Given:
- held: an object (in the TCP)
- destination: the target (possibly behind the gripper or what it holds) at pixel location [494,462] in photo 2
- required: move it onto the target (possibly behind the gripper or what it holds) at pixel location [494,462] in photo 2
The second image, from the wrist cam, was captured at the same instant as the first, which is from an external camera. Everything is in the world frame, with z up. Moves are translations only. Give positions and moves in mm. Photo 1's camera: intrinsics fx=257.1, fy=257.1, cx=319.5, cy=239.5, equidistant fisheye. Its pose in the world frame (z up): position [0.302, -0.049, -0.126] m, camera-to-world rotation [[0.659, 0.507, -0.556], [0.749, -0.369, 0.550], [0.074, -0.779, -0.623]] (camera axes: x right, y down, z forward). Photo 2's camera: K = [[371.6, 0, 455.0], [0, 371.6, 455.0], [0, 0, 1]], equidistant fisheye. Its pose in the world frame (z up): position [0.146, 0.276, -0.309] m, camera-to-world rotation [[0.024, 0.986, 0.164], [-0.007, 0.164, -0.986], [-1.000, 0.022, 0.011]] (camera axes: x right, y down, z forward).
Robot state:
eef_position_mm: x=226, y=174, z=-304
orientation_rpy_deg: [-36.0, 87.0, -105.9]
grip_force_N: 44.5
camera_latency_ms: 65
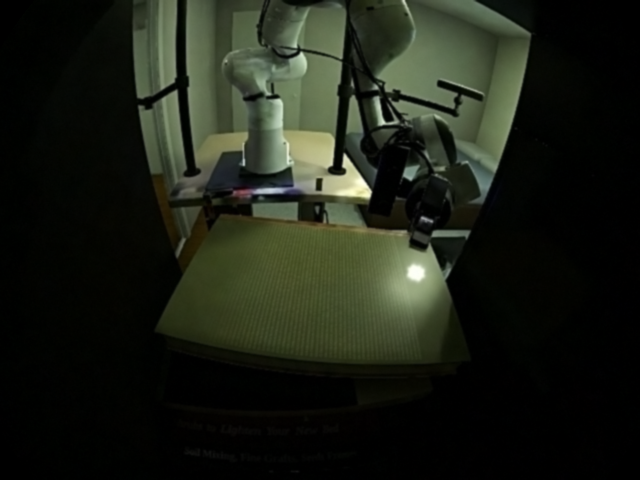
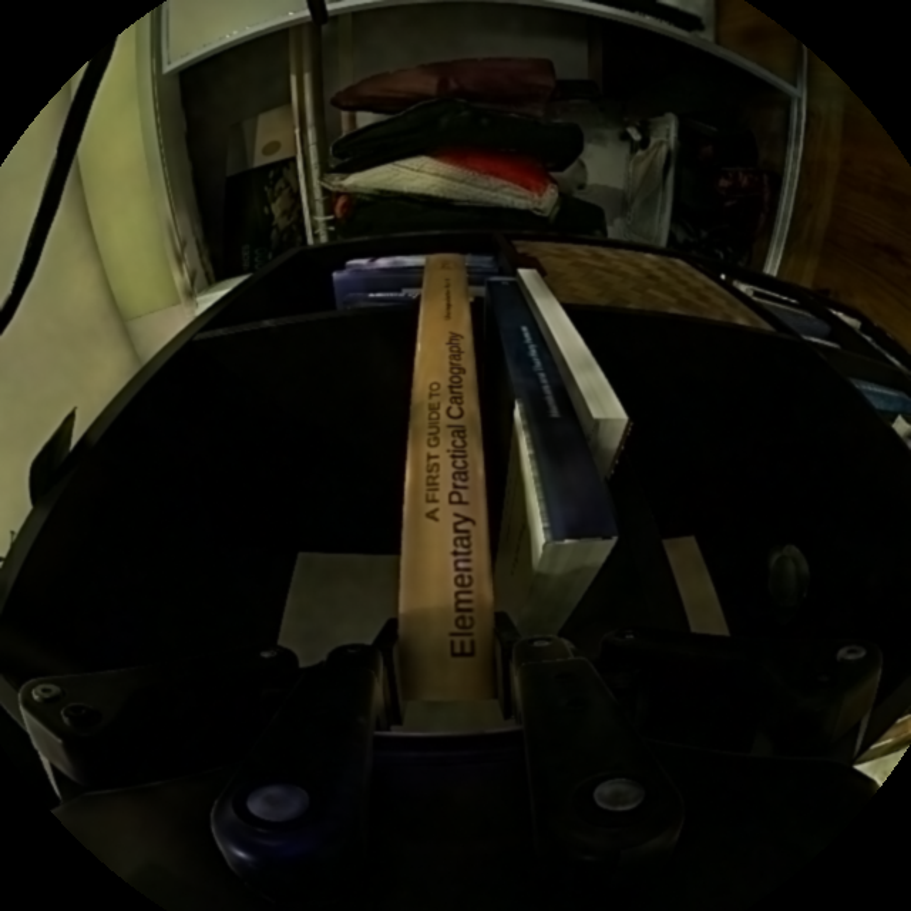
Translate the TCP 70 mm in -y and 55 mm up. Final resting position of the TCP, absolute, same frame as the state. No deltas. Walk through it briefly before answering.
Now at x=226, y=174, z=-304
Move by x=0, y=-70, z=55
x: 226 + 0 = 226
y: 174 - 70 = 104
z: -304 + 55 = -249
So: x=226, y=104, z=-249
